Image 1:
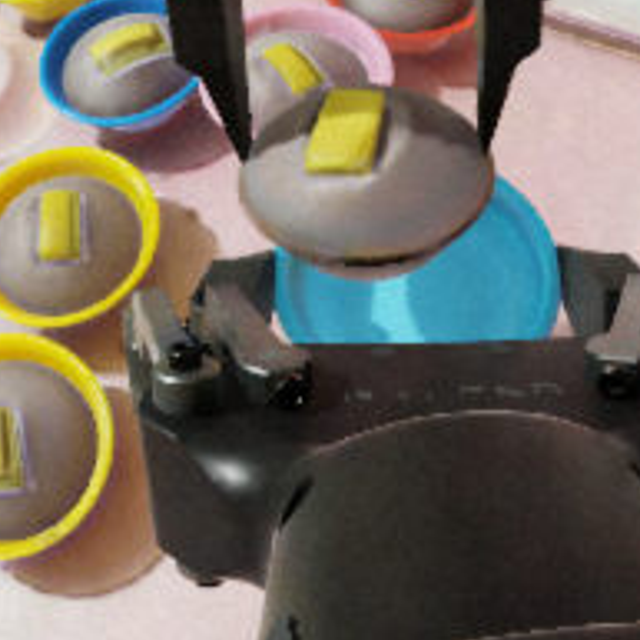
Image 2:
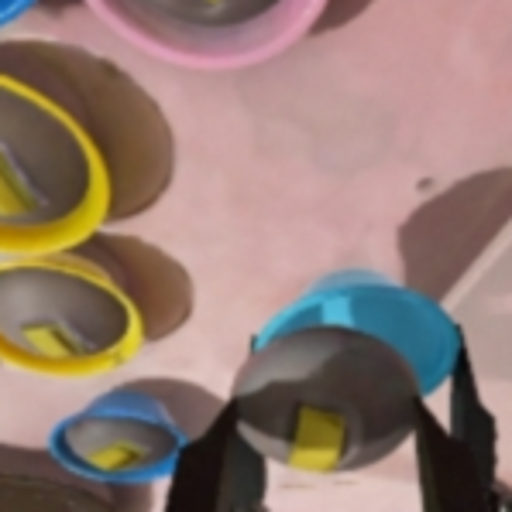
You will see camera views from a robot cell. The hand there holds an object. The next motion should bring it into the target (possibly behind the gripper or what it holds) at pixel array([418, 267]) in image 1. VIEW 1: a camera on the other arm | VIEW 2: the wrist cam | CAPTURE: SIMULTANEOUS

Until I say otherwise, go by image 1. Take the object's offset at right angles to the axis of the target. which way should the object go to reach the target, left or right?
right

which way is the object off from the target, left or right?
left

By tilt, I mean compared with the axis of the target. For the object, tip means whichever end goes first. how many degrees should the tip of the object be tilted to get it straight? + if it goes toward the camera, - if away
-12°

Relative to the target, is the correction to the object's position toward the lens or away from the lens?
Toward the lens

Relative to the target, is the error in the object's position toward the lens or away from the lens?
Away from the lens

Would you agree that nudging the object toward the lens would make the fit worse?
No

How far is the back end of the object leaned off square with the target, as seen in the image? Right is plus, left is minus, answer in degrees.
-4°

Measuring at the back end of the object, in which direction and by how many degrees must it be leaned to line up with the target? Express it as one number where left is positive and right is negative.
-4°

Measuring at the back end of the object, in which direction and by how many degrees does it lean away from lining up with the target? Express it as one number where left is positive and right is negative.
+4°
